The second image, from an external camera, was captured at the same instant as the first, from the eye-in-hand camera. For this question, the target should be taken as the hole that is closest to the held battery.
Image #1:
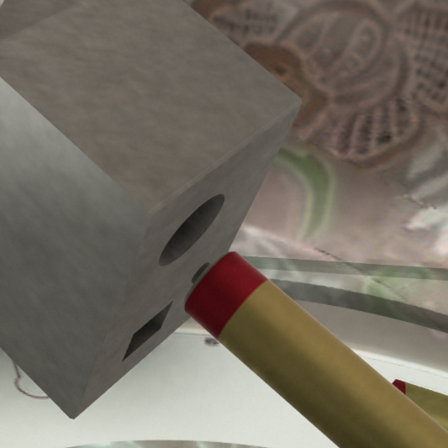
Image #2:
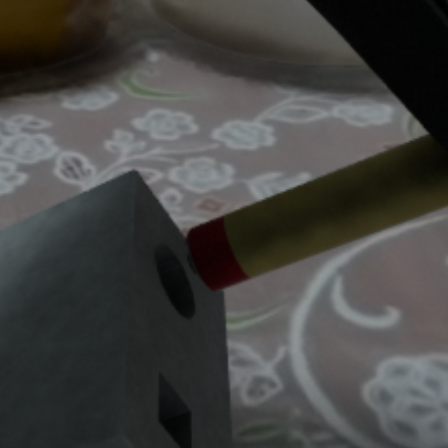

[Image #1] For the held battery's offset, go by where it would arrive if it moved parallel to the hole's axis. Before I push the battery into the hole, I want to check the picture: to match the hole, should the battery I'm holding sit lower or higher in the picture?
higher
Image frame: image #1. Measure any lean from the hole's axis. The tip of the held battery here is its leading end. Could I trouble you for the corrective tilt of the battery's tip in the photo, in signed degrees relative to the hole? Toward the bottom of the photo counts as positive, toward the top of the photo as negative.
-2°
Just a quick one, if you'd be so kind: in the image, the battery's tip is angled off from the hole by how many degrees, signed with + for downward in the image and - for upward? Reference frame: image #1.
+2°
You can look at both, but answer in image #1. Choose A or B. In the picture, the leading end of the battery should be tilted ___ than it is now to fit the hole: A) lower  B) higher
B
